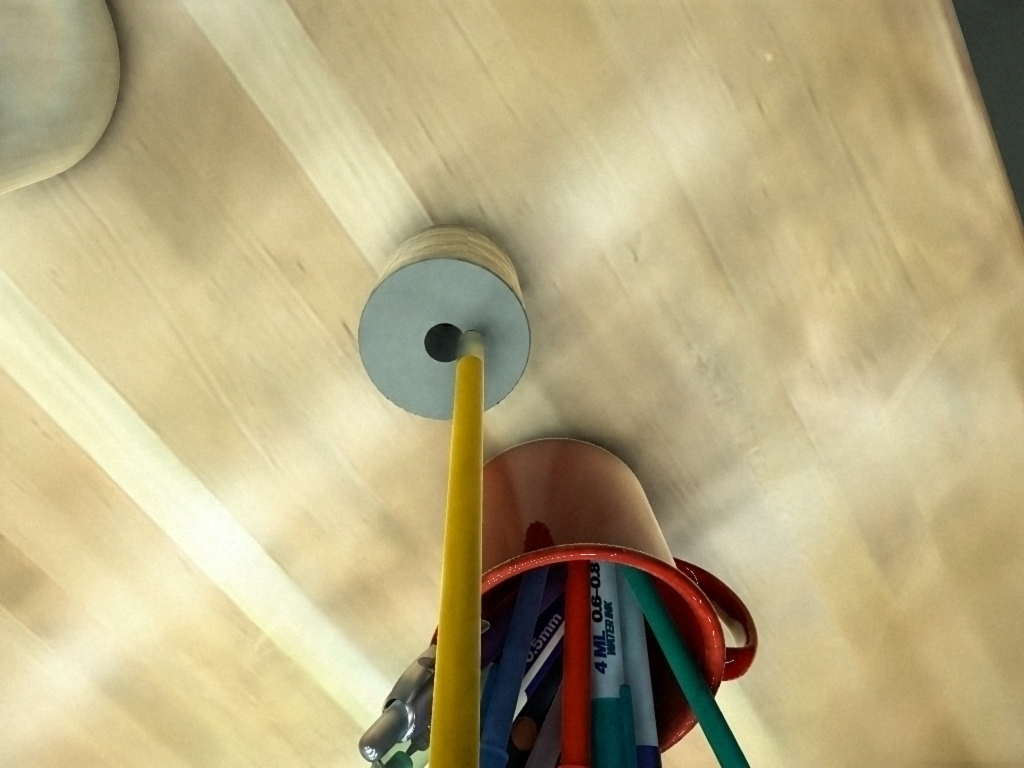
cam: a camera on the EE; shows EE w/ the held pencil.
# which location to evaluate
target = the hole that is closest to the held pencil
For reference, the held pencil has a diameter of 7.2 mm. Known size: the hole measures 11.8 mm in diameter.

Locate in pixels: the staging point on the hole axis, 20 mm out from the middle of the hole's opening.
[442, 368]
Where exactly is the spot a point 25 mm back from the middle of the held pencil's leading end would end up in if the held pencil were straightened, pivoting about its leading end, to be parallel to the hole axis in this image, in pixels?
[471, 370]
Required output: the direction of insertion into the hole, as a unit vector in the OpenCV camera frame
[-0.06, -0.38, 0.92]
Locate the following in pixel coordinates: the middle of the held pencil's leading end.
[471, 338]
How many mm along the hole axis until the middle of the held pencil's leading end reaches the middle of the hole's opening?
3 mm
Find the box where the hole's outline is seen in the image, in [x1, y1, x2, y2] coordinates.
[424, 323, 465, 362]
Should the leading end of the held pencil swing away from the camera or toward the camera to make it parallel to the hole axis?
Away
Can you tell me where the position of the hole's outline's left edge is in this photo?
[424, 341]
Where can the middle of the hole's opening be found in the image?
[445, 343]
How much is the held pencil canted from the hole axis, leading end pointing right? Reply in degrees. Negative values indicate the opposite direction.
0.8
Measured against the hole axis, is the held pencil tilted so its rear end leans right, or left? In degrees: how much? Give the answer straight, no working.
0.8° left
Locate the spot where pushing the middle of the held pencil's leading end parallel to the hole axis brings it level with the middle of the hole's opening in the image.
[471, 334]
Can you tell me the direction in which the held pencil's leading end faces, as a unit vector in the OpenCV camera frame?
[-0.03, -0.56, 0.83]
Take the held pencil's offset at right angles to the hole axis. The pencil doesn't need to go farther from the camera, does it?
Yes, it does.
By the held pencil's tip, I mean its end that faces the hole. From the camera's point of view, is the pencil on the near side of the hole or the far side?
The near side.
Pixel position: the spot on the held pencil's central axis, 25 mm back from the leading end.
[469, 388]
